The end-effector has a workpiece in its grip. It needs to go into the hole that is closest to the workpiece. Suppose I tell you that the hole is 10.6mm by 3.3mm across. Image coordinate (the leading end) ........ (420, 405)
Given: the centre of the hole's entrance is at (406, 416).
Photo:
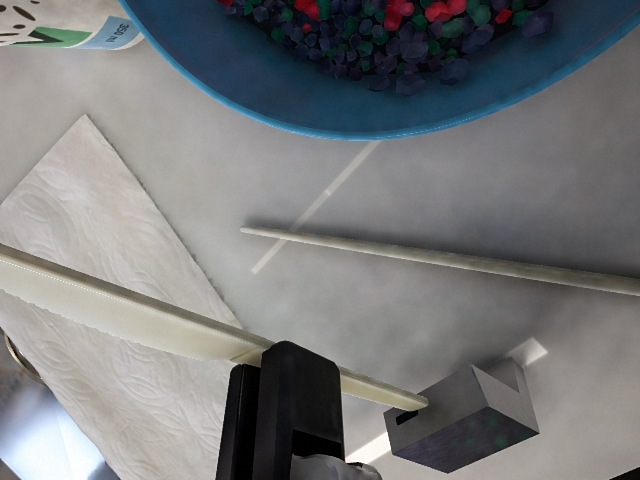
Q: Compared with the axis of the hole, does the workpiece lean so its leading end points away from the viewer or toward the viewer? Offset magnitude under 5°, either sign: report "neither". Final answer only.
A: away

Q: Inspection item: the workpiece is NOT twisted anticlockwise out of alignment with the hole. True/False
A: True

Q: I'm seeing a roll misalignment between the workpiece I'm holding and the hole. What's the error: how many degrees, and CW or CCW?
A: 6° CW

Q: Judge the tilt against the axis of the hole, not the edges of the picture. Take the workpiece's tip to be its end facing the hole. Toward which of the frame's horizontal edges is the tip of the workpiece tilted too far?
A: Toward the top edge

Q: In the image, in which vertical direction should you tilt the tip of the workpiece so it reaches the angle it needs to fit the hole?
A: Down

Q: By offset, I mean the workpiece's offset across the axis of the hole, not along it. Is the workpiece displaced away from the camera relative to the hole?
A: No

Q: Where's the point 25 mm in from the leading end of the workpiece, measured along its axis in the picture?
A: (381, 392)

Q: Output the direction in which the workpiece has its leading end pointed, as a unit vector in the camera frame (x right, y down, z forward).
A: [0.68, 0.42, 0.60]

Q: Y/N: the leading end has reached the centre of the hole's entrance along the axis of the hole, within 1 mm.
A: yes

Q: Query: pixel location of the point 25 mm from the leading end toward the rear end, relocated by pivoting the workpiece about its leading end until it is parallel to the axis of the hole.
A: (376, 385)

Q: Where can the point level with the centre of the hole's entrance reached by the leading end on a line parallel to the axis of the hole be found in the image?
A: (421, 406)
